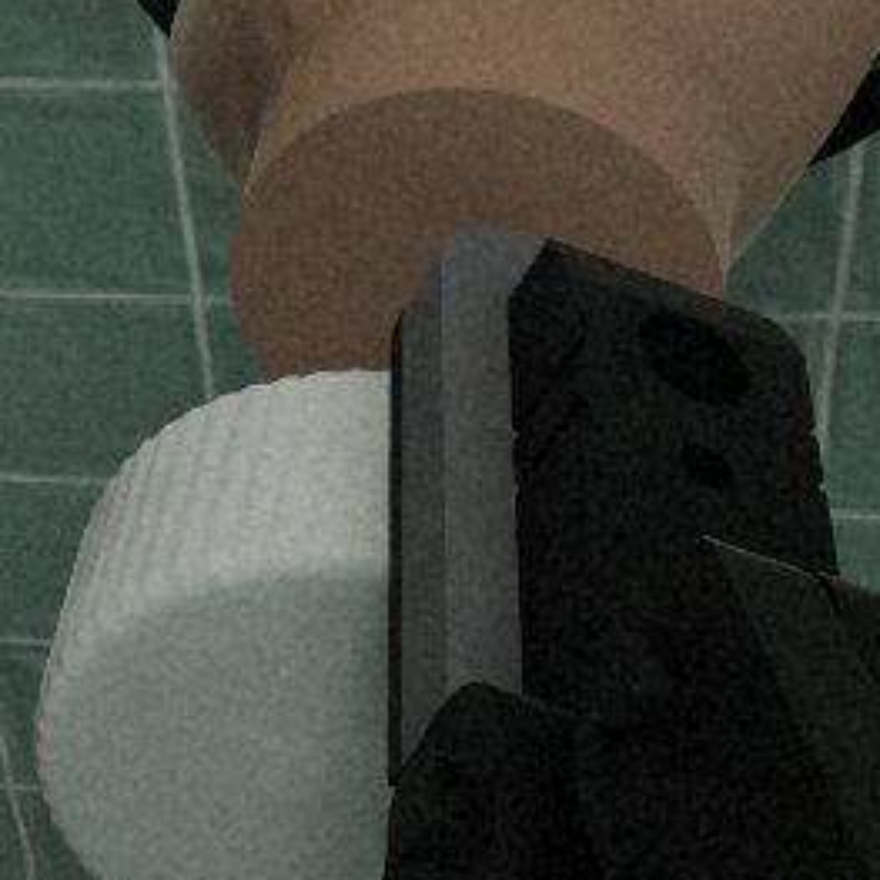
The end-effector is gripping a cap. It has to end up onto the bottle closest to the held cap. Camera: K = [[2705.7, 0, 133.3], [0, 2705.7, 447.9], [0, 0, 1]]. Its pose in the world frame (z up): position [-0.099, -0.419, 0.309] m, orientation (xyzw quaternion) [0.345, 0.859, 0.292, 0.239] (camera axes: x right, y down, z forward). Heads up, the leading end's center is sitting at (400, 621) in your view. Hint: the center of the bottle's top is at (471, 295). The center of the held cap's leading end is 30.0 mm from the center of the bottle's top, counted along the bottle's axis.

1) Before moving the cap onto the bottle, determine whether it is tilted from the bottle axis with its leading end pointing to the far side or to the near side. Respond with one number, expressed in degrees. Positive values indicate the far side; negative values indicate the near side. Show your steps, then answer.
If it were straight, the cap would be seen about 47° from end-on
It's seen about 45° from end-on
Its tail end leans 47 - 45 = 2° to the near side, so its leading end points to the far side
Answer: +2
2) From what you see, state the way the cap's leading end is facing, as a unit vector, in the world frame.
[0.02, 0.01, -1.00]
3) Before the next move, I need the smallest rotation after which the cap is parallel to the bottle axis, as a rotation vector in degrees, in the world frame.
[0, 1, 0]
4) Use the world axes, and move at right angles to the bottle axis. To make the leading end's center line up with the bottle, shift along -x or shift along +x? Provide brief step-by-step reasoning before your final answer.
Move right ≈ 0.5 mm, along [-0.61, 0.79, 0.00]
Move to the far side ≈ -2.1 mm, along [0.79, 0.61, 0.00]
x: 0.5 × -0.61 + -2.1 × 0.79 = -2.0 mm
Answer: -x
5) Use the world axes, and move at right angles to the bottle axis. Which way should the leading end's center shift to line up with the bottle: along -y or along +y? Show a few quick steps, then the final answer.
Move right ≈ 0.5 mm, along [-0.61, 0.79, 0.00]
Move to the far side ≈ -2.1 mm, along [0.79, 0.61, 0.00]
y: 0.5 × 0.79 + -2.1 × 0.61 = -0.9 mm
Answer: -y
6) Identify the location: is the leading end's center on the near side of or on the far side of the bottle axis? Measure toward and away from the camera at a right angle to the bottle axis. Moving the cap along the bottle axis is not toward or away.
Far side
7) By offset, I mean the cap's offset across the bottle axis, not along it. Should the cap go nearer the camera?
Yes
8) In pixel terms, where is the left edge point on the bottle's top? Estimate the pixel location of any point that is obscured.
(225, 249)
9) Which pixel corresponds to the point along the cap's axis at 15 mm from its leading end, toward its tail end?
(368, 801)
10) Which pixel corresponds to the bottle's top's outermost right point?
(722, 341)
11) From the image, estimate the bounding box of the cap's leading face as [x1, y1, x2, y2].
[80, 366, 737, 839]
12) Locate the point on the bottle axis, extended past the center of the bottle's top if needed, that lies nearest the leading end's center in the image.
(412, 599)
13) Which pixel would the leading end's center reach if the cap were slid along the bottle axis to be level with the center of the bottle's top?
(460, 317)
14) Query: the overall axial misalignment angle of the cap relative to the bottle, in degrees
1 degree
